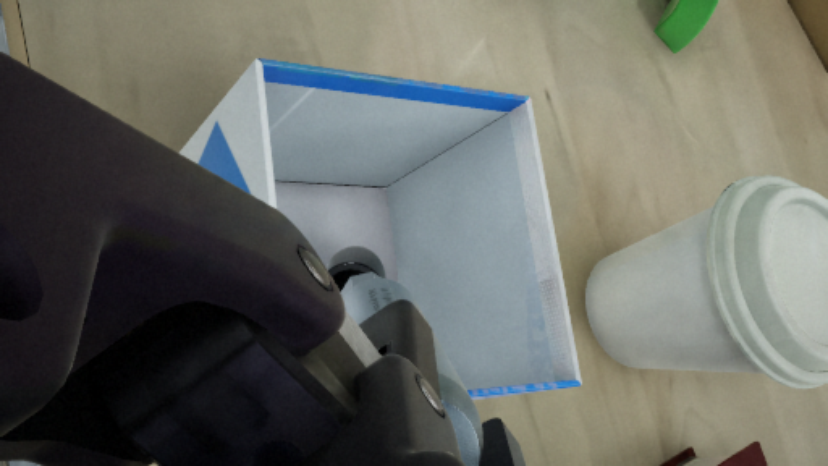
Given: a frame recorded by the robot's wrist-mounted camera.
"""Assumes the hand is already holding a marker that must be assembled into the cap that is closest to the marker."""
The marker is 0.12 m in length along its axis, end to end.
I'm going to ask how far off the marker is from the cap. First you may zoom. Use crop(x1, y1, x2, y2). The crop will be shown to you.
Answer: crop(280, 210, 460, 390)
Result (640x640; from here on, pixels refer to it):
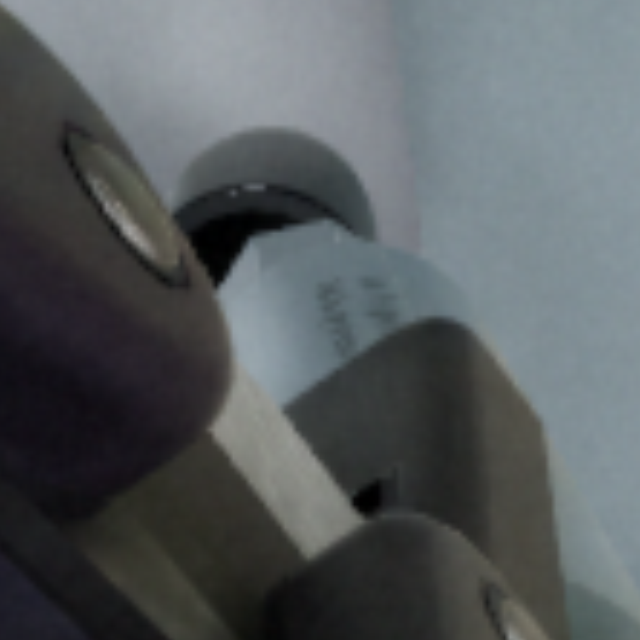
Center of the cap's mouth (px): [254, 309]
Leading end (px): [311, 318]
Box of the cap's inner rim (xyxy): [153, 210, 355, 406]
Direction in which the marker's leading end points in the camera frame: [-0.11, -0.11, 0.99]

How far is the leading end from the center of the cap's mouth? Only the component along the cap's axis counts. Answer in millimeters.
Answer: Hard to tell from nearly end-on: about 12 to 38 mm. A look from the side would settle it.
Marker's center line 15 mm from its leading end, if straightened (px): [306, 365]
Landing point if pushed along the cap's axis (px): [317, 263]

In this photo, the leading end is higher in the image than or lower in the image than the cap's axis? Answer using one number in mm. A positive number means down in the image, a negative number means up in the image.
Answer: -4.1

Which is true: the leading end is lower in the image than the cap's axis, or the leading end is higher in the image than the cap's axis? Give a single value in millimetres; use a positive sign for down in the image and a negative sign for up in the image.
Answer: -4.1

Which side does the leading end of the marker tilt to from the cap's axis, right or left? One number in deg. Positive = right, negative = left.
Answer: -4
